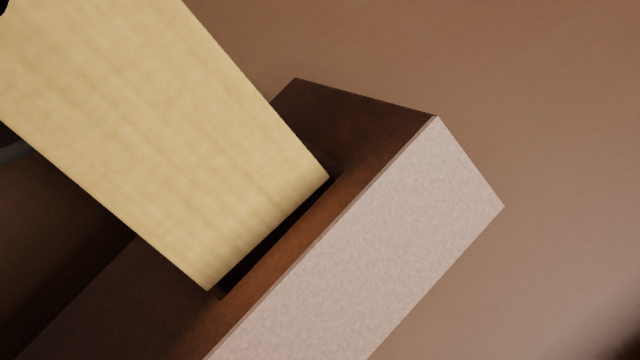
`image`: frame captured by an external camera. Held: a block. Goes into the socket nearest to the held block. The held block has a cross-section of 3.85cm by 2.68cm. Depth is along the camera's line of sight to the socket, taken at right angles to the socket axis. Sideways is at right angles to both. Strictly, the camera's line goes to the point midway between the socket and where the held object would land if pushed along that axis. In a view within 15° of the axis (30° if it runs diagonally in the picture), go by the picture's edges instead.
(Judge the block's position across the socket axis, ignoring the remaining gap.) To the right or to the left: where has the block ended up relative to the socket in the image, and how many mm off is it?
To the left, 2 mm
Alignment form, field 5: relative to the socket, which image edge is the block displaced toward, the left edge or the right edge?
Left edge
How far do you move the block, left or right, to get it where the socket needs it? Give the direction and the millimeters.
2 mm right
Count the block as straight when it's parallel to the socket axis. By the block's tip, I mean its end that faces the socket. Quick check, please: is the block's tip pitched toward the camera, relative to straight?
No
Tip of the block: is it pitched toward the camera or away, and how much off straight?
Away, 9°
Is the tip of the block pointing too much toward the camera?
No
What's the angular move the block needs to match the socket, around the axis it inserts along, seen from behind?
6 degrees counterclockwise
